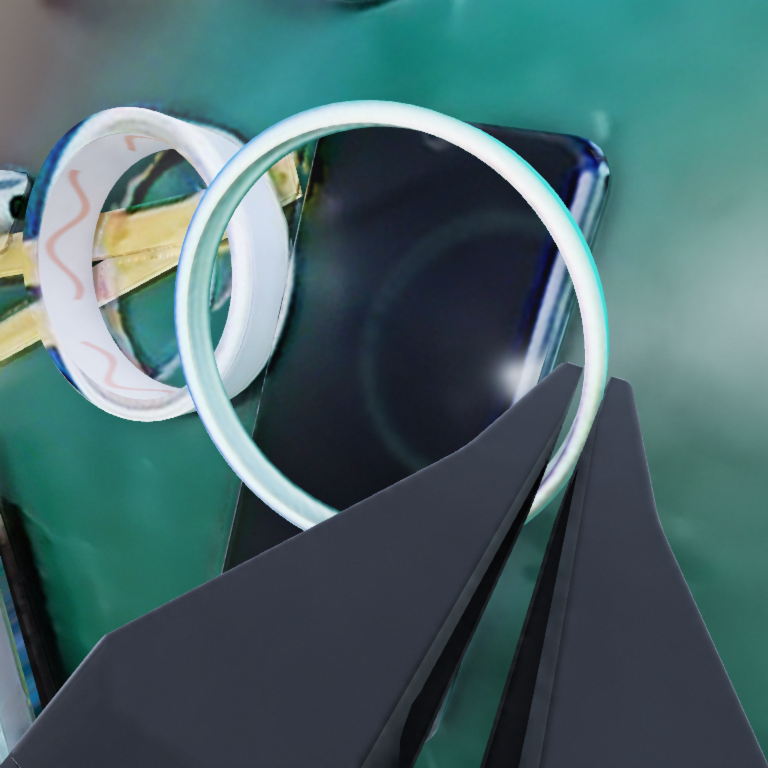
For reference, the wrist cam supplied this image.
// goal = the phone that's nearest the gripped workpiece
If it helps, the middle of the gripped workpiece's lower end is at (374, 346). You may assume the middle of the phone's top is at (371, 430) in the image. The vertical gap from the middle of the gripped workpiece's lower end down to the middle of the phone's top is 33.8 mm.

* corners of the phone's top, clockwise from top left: (322, 102), (618, 139), (422, 764), (208, 623)
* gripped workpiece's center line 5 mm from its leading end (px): (364, 353)
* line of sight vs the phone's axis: 29°
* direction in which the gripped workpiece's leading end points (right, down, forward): [0.38, -0.29, 0.88]
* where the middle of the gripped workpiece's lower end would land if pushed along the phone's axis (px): (440, 346)
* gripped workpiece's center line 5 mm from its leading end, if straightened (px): (362, 346)
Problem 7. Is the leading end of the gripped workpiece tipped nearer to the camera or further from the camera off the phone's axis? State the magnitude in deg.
further, 1°
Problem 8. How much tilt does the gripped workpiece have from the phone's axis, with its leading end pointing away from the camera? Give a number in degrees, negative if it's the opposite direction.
1
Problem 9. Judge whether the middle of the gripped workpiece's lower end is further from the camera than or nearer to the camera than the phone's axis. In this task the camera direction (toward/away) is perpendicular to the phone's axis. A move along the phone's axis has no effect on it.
nearer
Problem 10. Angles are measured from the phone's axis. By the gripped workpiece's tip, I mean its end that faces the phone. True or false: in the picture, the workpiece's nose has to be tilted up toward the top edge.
False
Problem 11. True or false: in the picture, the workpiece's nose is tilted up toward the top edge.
True
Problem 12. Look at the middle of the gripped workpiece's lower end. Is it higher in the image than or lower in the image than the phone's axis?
higher
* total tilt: 14°
